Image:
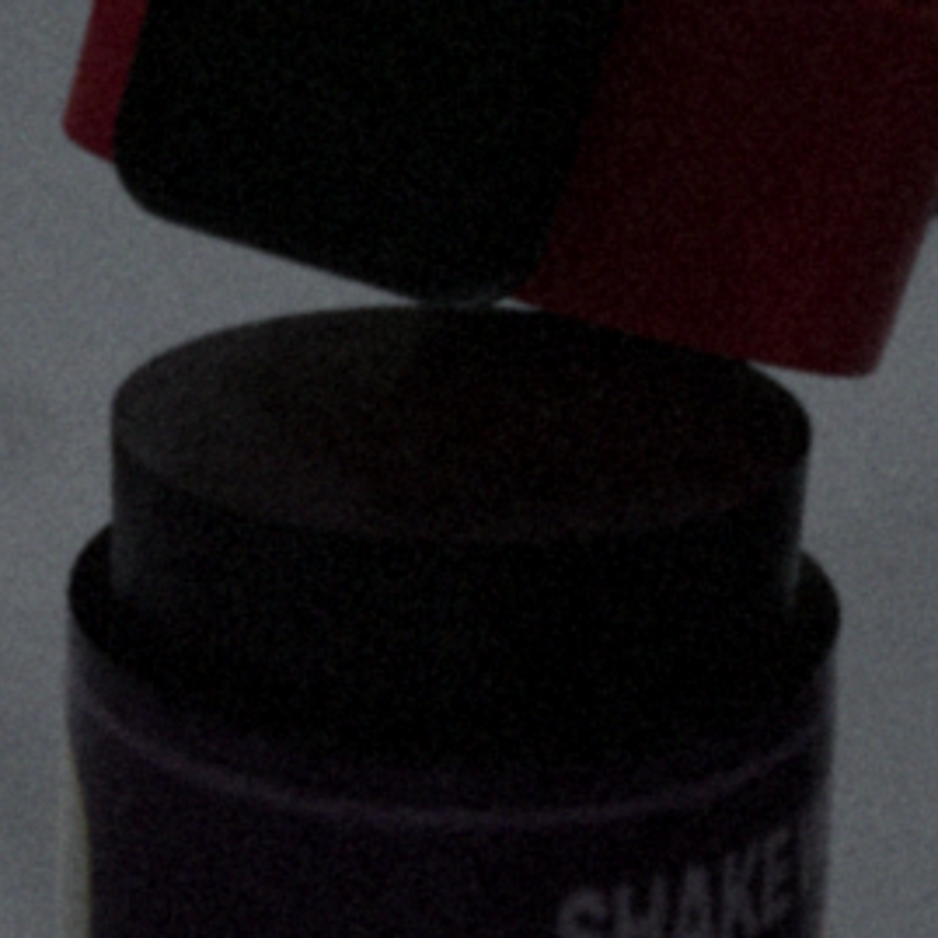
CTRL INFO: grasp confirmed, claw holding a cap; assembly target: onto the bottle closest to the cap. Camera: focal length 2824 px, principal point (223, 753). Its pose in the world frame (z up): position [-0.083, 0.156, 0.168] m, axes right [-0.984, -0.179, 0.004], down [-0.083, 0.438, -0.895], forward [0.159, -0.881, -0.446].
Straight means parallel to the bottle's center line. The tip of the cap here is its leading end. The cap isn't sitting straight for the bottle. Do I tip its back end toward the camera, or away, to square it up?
Toward

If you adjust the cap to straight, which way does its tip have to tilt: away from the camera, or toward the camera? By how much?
Away from the camera, 12 degrees

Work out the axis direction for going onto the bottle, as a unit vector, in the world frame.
[0.00, 0.00, -1.00]

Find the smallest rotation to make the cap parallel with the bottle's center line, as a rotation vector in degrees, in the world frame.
[-13, 14, 0]

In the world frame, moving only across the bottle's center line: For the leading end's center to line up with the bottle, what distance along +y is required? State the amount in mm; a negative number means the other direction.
0

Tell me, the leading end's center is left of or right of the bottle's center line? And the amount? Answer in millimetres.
0 mm

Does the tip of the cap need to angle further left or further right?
Further right

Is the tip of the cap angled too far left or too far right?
Too far left

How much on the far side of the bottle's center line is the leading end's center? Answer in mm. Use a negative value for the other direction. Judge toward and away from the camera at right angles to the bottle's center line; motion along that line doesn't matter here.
0

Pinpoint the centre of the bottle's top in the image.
(458, 410)

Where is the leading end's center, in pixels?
(467, 248)

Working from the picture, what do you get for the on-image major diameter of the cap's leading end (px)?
848 px

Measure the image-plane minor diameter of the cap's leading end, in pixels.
66 px

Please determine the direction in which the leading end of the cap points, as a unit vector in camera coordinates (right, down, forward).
[-0.27, 0.92, 0.27]

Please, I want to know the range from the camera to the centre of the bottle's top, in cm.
17.2 cm

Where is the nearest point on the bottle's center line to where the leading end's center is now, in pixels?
(465, 248)

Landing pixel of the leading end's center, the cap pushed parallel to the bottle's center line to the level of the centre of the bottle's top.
(460, 410)
